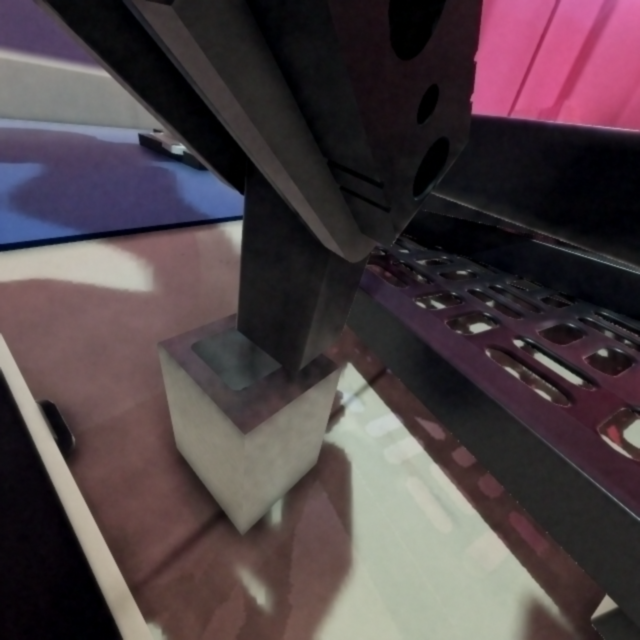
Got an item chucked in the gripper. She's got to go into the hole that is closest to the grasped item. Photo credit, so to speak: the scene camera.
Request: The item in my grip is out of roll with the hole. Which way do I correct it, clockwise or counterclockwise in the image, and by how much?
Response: Clockwise, by 5°.

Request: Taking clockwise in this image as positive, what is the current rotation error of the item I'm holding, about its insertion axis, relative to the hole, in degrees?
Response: -5°

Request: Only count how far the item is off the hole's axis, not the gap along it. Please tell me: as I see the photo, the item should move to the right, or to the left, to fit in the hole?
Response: To the left

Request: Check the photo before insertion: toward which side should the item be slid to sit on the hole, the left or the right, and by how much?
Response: The left, 11.7 mm

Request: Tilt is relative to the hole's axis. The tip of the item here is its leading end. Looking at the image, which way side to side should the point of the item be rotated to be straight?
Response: Right

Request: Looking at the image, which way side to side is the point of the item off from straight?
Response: Left

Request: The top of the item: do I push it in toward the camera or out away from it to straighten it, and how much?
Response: Out away from the camera, 4 degrees

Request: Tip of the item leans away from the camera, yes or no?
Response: Yes

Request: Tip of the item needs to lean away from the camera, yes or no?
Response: No

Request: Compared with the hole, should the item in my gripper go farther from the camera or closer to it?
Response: It should go farther from the camera.

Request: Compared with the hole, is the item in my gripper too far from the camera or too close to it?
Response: It's too close to the camera.
